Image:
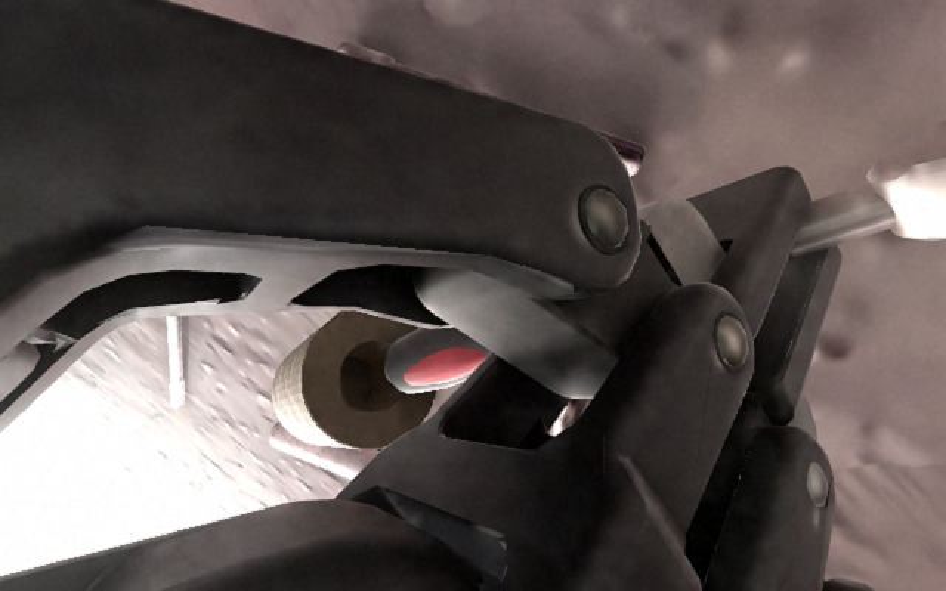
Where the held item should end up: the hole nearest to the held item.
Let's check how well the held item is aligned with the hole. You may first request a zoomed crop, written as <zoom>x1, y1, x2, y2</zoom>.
<zoom>300, 260, 480, 440</zoom>
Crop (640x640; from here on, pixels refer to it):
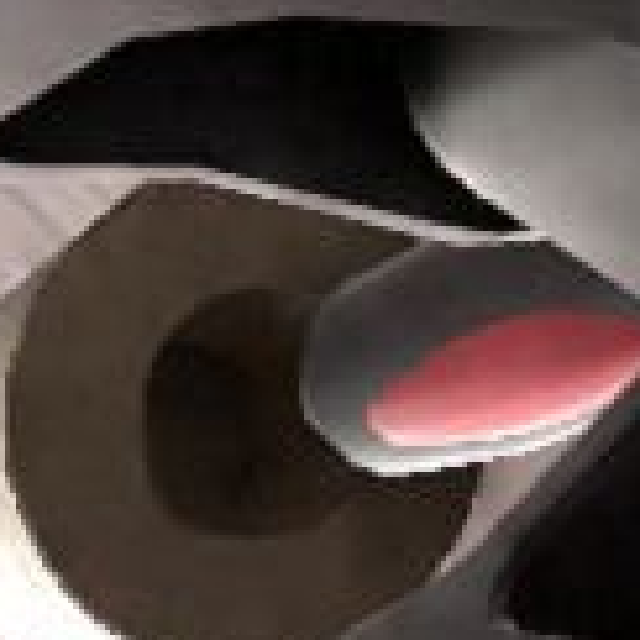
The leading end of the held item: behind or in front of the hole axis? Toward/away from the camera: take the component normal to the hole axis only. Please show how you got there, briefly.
Leading end at (344,389), hole at (266,410)
Gap along the axis ≈ 3.3 mm
Pushed straight in, it lands at (330,393)
Its miss has a component of 66.4 px away from the viewer
Scale that way ≈ 10.74 px/mm
Offset = 66.4 / 10.74 = 6.2 mm
Final answer: Behind
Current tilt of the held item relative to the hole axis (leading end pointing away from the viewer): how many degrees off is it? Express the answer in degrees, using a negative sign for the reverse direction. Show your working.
If it were straight, the held item would be seen about 22° from end-on
It's seen about 35° from end-on
Its rear end leans 35 - 22 = 13° away from the viewer, so its leading end points toward the viewer
Final answer: -13
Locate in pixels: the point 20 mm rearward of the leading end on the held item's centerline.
(482,341)
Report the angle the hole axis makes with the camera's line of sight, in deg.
20°
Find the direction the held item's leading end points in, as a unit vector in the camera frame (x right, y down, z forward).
[-0.67, 0.30, 0.68]
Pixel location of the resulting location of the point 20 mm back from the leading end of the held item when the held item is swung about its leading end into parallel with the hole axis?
(438,360)
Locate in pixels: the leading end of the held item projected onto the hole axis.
(279,406)
